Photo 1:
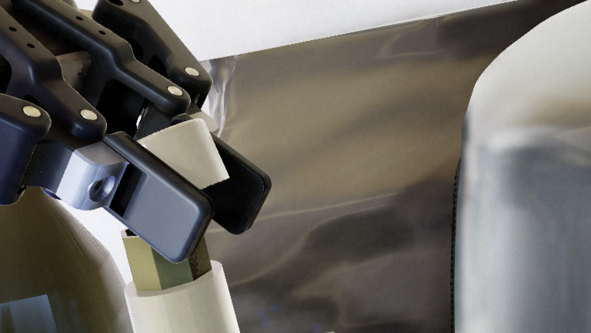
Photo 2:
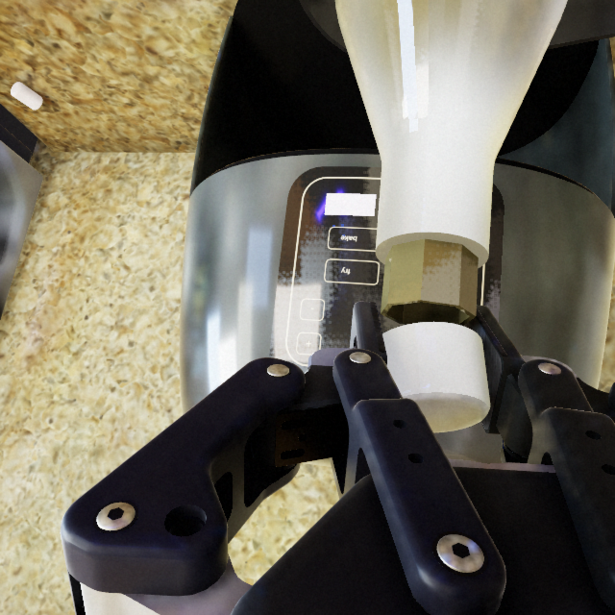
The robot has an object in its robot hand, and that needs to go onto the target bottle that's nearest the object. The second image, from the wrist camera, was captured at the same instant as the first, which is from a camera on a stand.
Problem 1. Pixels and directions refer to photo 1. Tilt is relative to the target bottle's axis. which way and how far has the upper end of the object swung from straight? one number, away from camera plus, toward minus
+12.9°

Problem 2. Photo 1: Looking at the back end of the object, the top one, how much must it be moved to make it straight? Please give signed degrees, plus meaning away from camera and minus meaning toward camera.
-12.9°

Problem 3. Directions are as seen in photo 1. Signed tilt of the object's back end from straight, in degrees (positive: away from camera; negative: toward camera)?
+12.9°

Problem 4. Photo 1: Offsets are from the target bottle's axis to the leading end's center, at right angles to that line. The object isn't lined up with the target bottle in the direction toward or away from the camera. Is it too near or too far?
Too near

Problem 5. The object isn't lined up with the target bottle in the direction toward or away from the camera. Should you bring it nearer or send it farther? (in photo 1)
Farther

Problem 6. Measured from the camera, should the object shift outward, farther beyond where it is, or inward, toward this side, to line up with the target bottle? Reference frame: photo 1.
Outward

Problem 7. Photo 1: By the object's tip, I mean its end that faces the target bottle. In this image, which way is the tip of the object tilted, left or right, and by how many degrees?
Right, 8.6 degrees

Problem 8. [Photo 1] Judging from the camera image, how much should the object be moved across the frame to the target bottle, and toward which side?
8.6 mm toward the left

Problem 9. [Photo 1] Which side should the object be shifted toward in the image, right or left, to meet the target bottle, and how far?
Left, 8.6 mm
